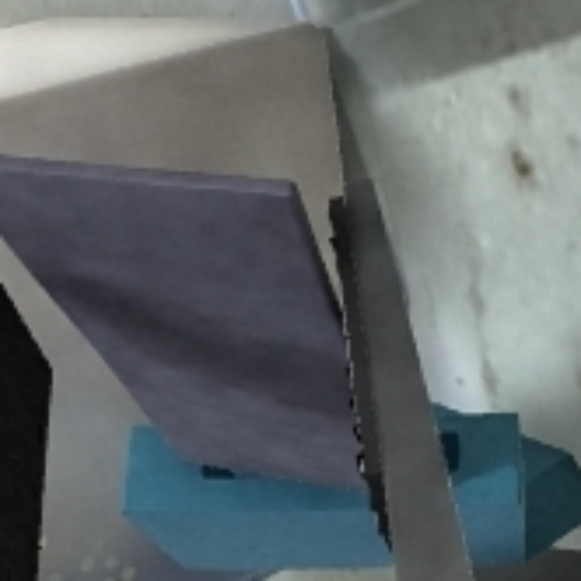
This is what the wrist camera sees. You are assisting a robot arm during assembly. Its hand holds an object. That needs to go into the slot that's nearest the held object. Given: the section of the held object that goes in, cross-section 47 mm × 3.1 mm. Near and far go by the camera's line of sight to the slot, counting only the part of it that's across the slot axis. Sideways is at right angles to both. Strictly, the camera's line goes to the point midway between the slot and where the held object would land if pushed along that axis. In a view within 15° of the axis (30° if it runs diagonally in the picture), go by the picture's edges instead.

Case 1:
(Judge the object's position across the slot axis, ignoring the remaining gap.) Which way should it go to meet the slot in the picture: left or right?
Right
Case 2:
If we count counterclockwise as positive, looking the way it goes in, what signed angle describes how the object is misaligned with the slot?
-11°
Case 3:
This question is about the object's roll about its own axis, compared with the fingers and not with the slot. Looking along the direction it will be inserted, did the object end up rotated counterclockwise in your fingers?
No
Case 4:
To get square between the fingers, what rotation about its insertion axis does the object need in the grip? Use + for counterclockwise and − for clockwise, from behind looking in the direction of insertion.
21°
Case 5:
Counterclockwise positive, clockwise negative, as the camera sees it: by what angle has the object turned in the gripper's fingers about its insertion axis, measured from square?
-21°
